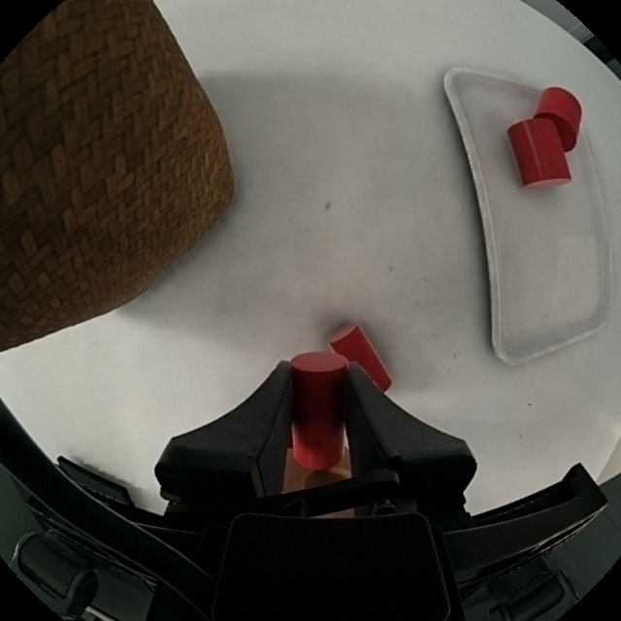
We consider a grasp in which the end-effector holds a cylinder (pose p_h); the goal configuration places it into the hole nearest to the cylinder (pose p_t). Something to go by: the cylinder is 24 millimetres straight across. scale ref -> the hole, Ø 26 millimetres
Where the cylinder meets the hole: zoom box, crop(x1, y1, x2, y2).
crop(200, 330, 440, 570)
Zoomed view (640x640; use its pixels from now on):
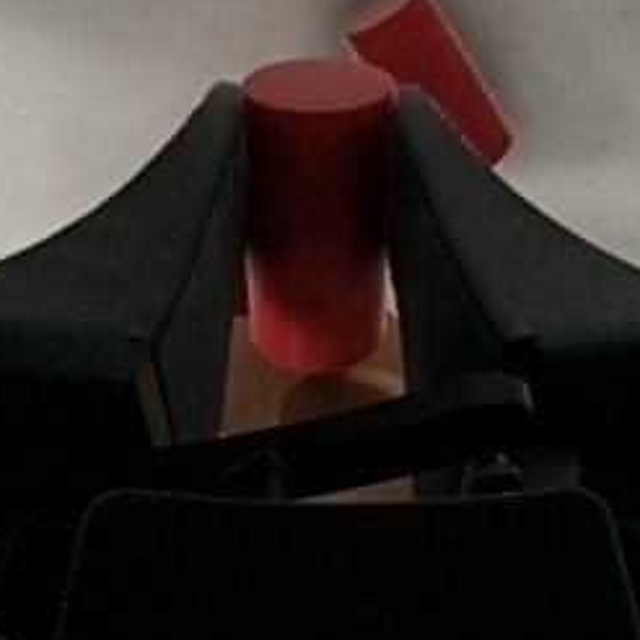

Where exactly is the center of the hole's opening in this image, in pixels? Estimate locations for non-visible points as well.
(352, 412)

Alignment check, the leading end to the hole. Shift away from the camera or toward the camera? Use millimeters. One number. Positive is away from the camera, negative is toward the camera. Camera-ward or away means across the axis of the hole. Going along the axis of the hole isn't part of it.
-9.5

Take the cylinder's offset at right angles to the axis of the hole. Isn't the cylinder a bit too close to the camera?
No

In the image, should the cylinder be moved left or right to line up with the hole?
Right

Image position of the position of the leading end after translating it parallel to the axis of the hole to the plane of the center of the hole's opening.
(317, 377)

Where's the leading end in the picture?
(317, 329)

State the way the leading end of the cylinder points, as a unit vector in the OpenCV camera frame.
[0.01, 0.98, 0.18]

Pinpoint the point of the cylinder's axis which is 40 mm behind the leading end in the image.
(317, 135)

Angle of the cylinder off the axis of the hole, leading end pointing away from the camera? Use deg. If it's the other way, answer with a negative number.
0.7

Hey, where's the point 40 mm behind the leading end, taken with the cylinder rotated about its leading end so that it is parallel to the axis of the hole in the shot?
(319, 134)

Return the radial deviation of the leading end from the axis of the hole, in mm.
11.5 mm
